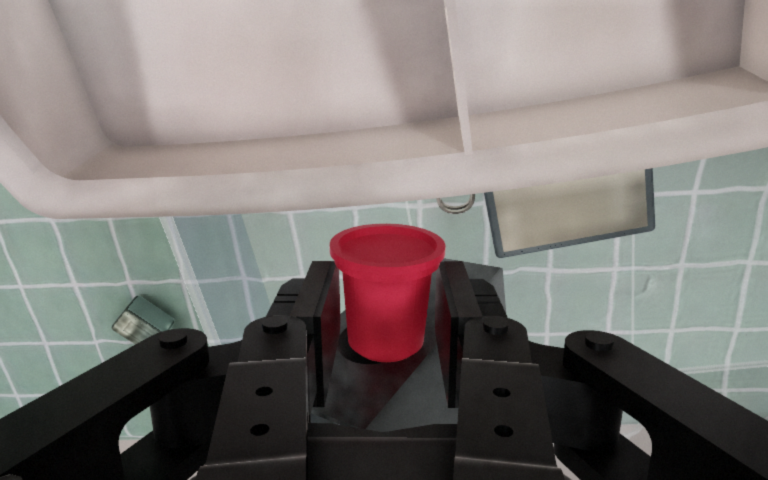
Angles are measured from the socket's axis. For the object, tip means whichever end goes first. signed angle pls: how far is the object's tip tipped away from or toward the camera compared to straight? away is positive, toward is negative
-4°
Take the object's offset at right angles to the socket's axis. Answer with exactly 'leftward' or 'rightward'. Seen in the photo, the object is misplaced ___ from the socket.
rightward
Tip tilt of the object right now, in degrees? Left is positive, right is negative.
+10°
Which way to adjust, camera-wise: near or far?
Far.
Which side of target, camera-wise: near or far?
Near.
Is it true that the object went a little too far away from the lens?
No
